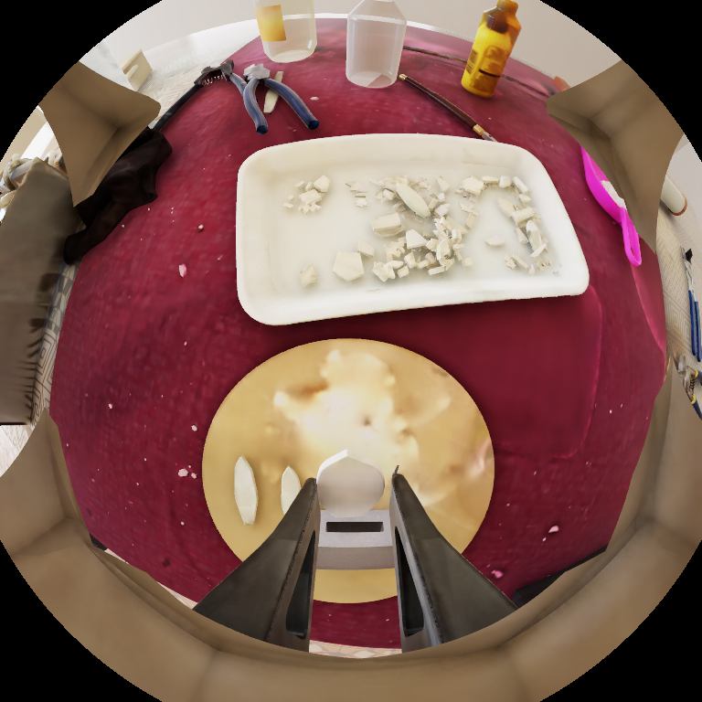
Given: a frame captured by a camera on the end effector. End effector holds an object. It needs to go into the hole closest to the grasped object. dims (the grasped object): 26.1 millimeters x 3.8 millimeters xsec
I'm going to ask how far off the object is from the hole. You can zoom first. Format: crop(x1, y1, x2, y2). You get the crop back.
crop(260, 430, 430, 600)
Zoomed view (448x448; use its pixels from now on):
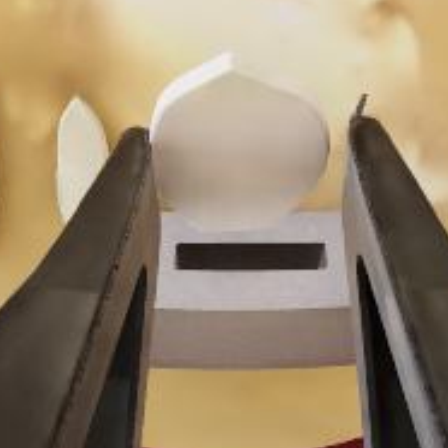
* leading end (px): [232, 224]
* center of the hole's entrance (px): [251, 256]
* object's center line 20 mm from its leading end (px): [235, 157]
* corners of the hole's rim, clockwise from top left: [175, 241], [325, 240], [328, 268], [173, 270]
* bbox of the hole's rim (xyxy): [173, 240, 328, 270]
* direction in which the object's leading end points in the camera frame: [-0.03, 0.90, 0.43]
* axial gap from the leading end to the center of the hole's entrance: 20.8 mm
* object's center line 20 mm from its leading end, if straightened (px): [236, 156]
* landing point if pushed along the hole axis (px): [229, 278]
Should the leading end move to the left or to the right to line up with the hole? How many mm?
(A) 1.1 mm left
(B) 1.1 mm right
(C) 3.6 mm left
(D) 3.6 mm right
D
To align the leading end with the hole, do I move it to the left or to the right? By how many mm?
3.6 mm right
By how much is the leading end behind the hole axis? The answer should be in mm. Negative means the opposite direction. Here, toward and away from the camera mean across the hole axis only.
-5.2
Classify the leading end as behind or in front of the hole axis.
in front
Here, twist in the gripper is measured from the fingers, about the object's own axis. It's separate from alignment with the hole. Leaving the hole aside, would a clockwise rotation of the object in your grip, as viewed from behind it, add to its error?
No
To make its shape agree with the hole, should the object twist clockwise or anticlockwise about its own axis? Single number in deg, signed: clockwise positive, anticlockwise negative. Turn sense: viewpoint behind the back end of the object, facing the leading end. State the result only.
1
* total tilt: 1°
